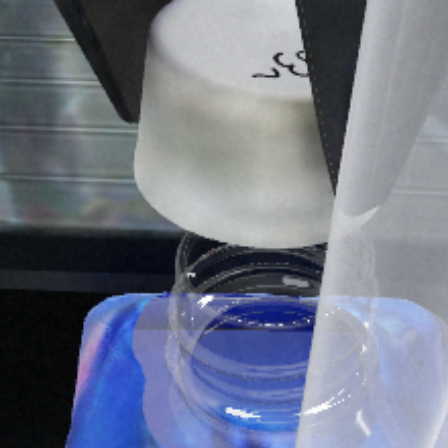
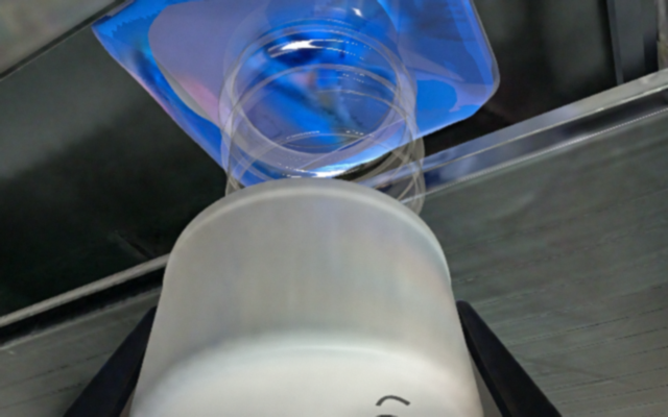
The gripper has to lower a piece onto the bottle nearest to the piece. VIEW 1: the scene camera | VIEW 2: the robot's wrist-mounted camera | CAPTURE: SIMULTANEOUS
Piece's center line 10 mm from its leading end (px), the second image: (308, 346)
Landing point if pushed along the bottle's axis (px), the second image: (308, 208)

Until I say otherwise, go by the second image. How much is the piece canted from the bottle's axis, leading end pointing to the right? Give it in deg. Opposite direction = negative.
0
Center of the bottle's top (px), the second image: (325, 207)

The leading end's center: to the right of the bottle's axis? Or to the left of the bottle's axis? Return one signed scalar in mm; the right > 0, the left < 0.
-3

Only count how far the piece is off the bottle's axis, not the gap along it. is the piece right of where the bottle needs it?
no
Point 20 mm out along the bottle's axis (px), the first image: (274, 167)
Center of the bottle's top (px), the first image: (275, 255)
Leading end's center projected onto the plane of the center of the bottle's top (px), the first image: (260, 250)
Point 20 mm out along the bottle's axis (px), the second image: (329, 310)

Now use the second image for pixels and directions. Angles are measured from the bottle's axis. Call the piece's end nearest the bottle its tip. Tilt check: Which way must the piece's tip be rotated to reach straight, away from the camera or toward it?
The tip must be rotated 12° toward the camera.
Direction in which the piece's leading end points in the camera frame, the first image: [-0.10, 0.79, 0.61]
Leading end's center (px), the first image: (258, 177)
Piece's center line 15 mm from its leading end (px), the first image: (267, 96)
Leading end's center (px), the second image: (308, 292)

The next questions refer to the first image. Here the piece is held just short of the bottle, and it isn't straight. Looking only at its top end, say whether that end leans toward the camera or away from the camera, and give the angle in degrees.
Away from the camera, 10°

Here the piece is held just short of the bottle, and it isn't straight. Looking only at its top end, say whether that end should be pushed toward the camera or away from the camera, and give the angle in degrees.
Toward the camera, 10°
